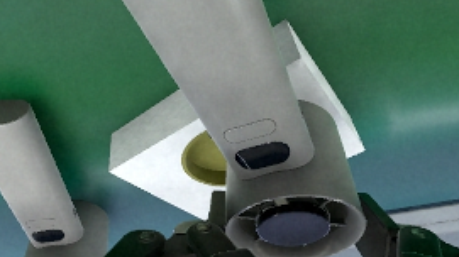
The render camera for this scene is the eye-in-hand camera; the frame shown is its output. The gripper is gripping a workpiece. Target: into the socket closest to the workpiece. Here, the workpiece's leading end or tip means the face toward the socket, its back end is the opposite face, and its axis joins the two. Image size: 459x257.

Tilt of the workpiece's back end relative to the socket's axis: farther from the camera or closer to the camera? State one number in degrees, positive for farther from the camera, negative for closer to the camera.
-5
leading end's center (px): (281,138)
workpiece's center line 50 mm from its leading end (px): (292,225)

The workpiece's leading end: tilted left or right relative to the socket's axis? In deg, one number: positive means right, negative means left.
7

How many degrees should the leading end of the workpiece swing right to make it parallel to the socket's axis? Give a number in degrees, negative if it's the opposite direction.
-7
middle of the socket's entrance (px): (235,157)
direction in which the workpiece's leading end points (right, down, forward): [0.02, -0.76, 0.65]
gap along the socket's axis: 8.9 mm
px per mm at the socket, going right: 1.7
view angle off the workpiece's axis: 48°
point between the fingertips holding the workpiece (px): (286,206)
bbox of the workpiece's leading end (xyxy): [227, 97, 337, 171]

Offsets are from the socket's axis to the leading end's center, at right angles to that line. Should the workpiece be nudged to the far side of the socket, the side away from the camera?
Yes
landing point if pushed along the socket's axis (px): (277,125)
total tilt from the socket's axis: 9°
